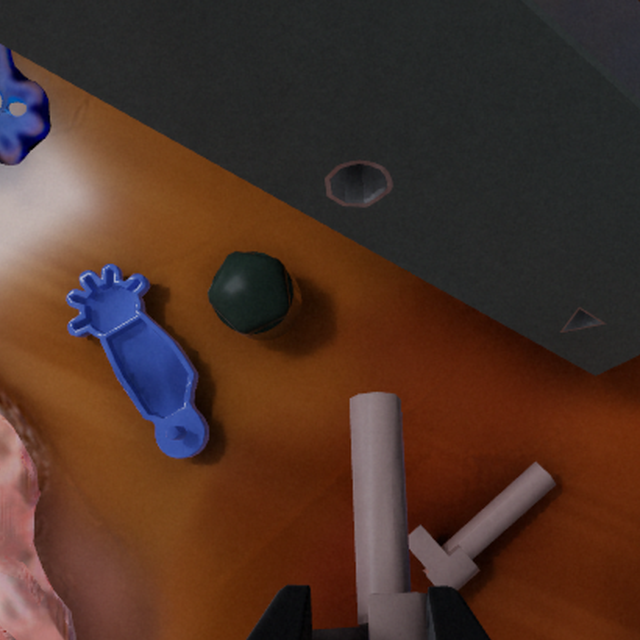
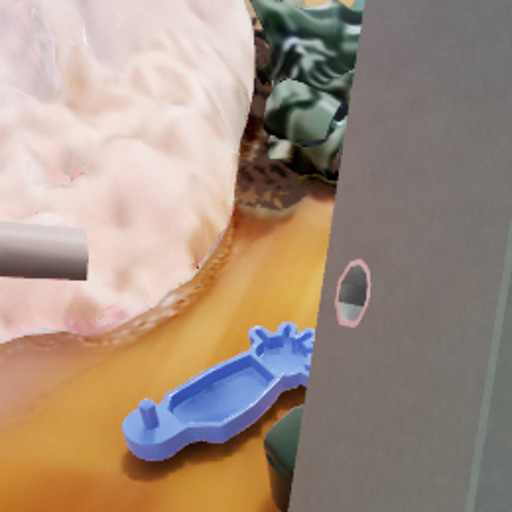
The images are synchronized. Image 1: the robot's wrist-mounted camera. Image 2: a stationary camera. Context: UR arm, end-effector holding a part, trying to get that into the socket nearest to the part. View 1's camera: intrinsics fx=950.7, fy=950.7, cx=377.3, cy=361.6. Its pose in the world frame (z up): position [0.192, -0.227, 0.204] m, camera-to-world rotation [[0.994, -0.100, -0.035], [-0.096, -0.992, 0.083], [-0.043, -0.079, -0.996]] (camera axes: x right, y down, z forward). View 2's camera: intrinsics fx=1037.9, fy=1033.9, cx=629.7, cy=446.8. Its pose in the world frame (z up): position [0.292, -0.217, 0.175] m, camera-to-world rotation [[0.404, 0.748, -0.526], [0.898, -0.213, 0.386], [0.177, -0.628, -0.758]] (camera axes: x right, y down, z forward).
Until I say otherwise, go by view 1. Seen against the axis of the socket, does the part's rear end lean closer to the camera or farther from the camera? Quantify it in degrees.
farther, 12°

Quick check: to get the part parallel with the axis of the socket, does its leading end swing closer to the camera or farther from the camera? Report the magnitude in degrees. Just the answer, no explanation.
farther, 12°

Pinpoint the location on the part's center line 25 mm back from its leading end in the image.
[383, 610]

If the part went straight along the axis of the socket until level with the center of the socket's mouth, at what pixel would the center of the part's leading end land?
[359, 197]

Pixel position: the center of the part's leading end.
[374, 399]

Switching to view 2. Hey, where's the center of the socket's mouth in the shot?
[352, 293]

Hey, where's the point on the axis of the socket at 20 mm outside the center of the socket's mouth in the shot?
[203, 262]

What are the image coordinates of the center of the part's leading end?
[85, 256]

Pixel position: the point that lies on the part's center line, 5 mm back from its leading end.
[35, 253]

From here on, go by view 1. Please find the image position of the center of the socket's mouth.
[358, 184]

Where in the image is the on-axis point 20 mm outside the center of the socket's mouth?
[367, 303]

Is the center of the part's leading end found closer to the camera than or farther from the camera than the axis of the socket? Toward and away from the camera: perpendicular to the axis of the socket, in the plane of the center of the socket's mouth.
farther

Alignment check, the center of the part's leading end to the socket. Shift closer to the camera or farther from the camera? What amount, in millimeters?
closer, 3 mm

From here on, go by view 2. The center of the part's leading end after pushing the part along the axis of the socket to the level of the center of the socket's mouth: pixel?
[344, 308]

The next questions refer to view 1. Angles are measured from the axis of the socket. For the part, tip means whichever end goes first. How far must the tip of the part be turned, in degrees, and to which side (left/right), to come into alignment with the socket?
2 degrees, left

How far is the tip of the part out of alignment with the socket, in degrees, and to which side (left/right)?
2 degrees, right

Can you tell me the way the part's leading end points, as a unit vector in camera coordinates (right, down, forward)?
[-0.04, -0.94, 0.33]

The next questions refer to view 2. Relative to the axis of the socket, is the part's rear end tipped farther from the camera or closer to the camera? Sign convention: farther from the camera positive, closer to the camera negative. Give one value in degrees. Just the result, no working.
9
